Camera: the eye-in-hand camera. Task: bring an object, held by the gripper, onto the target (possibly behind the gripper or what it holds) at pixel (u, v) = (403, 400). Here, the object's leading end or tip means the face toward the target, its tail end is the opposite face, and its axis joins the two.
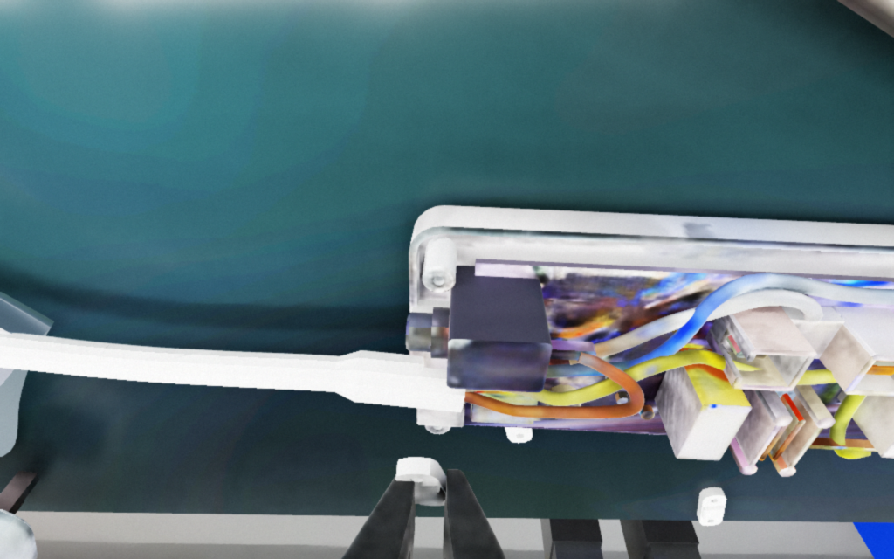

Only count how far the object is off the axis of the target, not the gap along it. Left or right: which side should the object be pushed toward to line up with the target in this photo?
left
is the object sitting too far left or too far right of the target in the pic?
too far right
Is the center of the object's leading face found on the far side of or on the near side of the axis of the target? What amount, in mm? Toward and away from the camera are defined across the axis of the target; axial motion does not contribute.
0 mm
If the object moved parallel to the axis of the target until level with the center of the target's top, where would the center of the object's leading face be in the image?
(431, 404)
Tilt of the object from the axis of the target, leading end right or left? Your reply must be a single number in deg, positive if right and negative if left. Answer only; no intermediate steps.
-2
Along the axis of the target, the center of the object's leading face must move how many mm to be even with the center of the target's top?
18 mm
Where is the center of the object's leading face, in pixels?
(426, 475)
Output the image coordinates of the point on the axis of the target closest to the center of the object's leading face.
(393, 471)
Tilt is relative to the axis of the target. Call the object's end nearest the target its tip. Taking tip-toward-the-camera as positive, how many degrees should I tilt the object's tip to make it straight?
-14 degrees
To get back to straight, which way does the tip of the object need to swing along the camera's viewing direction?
Away from the camera
